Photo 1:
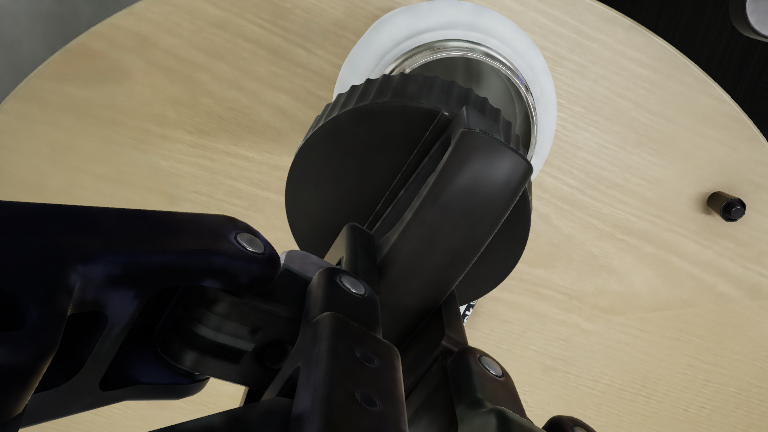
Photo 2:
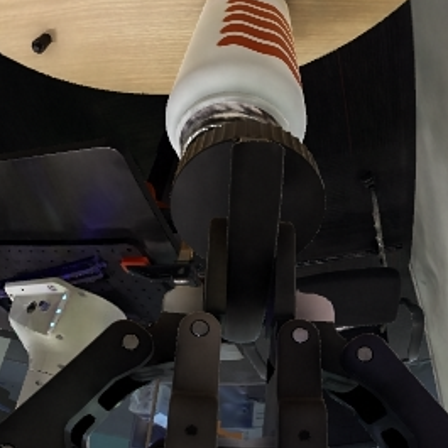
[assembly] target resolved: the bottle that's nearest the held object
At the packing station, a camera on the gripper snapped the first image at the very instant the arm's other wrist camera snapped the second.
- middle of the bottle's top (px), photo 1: (453, 136)
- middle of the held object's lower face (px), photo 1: (413, 182)
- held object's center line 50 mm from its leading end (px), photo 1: (386, 285)
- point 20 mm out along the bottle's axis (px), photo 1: (460, 148)
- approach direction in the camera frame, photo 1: [0.00, -0.31, 0.95]
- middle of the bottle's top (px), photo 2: (231, 164)
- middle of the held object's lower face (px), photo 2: (247, 188)
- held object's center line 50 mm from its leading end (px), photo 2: (248, 252)
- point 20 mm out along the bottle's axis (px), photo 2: (229, 189)
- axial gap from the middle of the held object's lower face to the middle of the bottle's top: 32.3 mm
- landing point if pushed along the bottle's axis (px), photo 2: (249, 145)
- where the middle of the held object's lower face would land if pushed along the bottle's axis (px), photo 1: (408, 158)

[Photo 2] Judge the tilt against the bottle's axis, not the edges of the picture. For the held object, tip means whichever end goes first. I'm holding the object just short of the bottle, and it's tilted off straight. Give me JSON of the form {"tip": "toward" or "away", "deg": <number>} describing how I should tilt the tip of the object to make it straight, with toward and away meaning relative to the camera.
{"tip": "toward", "deg": 17}

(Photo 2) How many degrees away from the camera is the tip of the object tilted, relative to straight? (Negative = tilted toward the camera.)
17°

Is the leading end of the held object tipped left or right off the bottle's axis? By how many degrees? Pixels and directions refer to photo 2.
left, 1 deg

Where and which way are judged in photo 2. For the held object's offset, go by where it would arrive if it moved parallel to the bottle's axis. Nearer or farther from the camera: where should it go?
farther

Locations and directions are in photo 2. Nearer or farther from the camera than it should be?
nearer

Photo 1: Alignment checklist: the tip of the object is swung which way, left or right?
right

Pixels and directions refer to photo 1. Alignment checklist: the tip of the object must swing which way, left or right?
left
